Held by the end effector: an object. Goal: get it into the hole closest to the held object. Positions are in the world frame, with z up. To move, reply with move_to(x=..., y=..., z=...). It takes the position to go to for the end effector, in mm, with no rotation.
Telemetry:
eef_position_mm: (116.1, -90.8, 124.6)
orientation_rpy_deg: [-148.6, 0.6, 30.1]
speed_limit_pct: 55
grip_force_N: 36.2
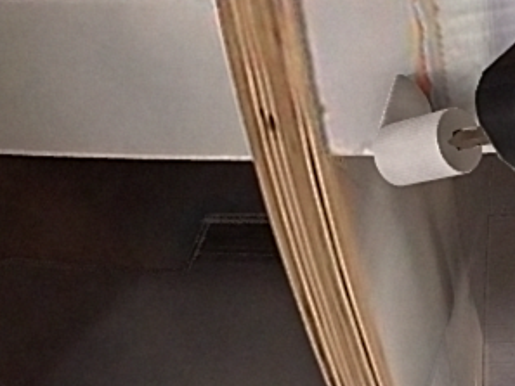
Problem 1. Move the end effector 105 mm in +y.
move_to(x=116.1, y=14.2, z=124.6)
